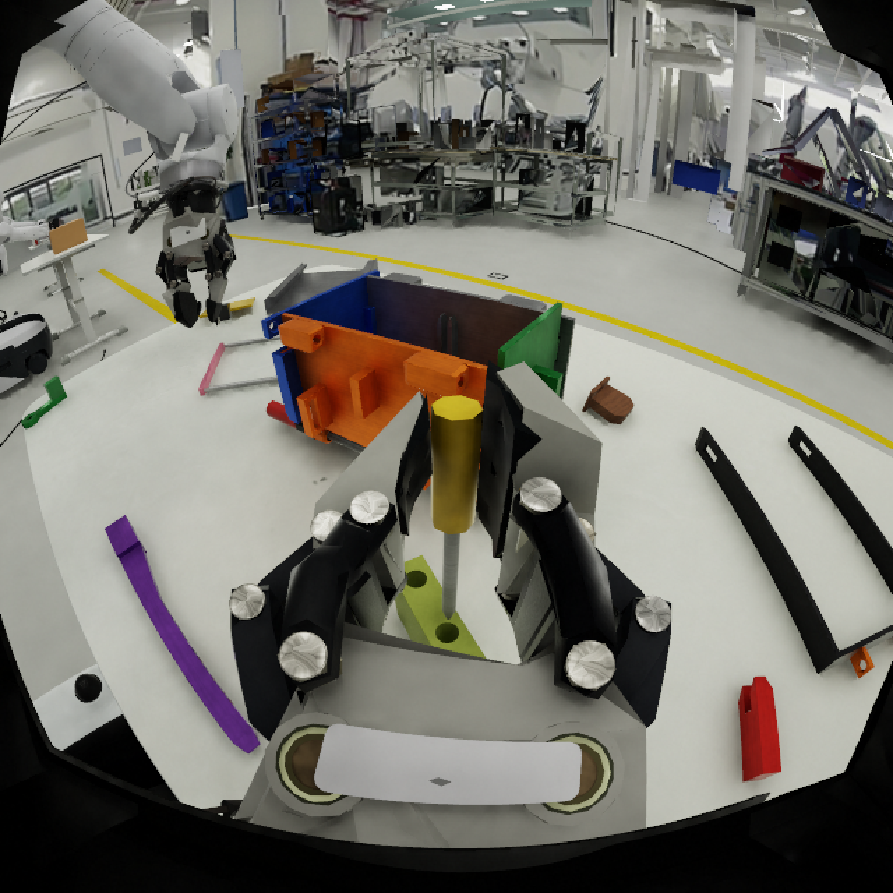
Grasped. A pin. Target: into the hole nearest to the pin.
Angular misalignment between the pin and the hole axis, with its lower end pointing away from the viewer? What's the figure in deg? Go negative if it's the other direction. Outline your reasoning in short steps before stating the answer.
Lower end at (448, 617)
50 mm back along its center line: (451, 540)
If it were straight, that would be at (448, 549)
The difference has a component of 9.8 px away from the viewer
At about 2.21 px/mm, that's 9.8 / 2.21 = 4.4 mm
Its back end leans asin(4.4 / 50) = 5° that way, so its lower end points toward the viewer
Answer: -5

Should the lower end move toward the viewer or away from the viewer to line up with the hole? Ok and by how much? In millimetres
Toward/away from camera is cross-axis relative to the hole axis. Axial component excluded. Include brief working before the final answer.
Lower end at (448, 617), hole at (447, 632)
Gap along the axis ≈ 1.6 mm
Pushed straight in, it lands at (448, 619)
Its miss has a component of 13.2 px away from the viewer
Scale that way ≈ 1.98 px/mm
Offset = 13.2 / 1.98 = 6.7 mm
Answer: toward, 6.7 mm

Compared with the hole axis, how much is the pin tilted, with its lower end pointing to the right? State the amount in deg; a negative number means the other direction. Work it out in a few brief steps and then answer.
Lower end at (448, 617)
50 mm back along its center line: (451, 540)
If it were straight, that would be at (448, 549)
The difference has a component of 3.5 px to the right
At about 2.83 px/mm, that's 3.5 / 2.83 = 1.2 mm
Its back end leans asin(1.2 / 50) = 1° that way, so its lower end points to the left
Answer: -1
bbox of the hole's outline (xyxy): [435, 622, 459, 643]
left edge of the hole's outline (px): (435, 632)
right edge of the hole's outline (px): (459, 632)
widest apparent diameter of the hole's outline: 24 px
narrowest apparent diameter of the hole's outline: 21 px
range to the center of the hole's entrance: 19.8 cm
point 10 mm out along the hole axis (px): (447, 622)
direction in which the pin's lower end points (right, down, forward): [-0.02, 0.83, 0.56]
